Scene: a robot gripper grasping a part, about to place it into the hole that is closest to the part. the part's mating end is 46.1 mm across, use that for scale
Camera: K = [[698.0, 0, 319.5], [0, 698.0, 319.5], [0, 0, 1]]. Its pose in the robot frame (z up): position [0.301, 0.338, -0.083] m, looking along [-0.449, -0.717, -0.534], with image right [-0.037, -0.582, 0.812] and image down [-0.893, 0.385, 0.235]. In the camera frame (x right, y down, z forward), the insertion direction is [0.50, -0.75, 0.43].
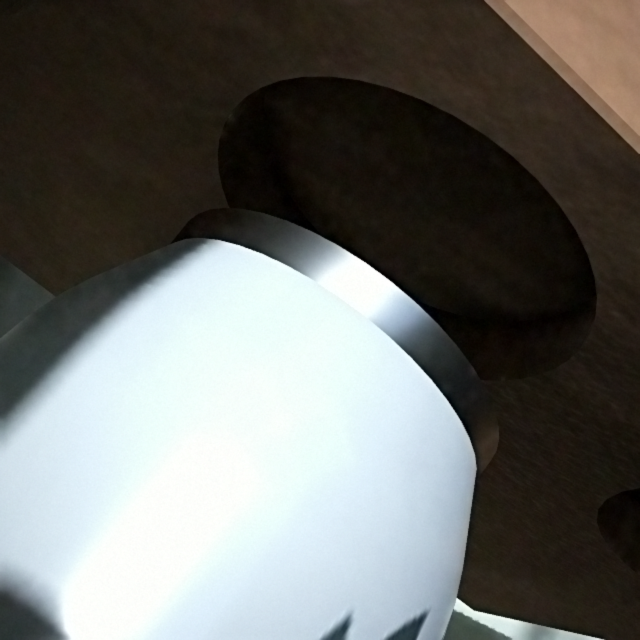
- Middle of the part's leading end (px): (326, 355)
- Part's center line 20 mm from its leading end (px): (214, 499)
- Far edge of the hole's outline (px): (340, 328)
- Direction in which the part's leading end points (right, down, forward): [0.57, -0.70, 0.43]
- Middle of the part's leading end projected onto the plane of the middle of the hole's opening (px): (382, 267)
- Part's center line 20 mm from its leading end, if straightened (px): (227, 508)
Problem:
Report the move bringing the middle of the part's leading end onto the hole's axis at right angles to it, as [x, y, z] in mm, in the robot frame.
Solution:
[2.5, 1.3, 1.6]
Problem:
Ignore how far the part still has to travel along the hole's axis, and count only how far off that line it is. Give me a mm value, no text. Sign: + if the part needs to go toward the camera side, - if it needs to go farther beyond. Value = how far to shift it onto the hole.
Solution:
3
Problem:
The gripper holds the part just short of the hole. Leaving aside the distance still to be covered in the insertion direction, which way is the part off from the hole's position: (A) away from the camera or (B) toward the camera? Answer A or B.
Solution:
A
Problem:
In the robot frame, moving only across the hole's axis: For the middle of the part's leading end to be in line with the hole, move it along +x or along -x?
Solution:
+x
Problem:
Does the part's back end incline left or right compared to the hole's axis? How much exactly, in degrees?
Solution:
4.5° left
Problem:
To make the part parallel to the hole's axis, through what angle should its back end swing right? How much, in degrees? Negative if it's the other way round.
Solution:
4.5
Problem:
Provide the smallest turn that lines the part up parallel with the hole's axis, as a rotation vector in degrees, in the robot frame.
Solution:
[3, 2, 3]
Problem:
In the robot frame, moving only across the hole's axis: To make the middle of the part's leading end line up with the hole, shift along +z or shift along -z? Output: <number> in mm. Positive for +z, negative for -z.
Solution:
2
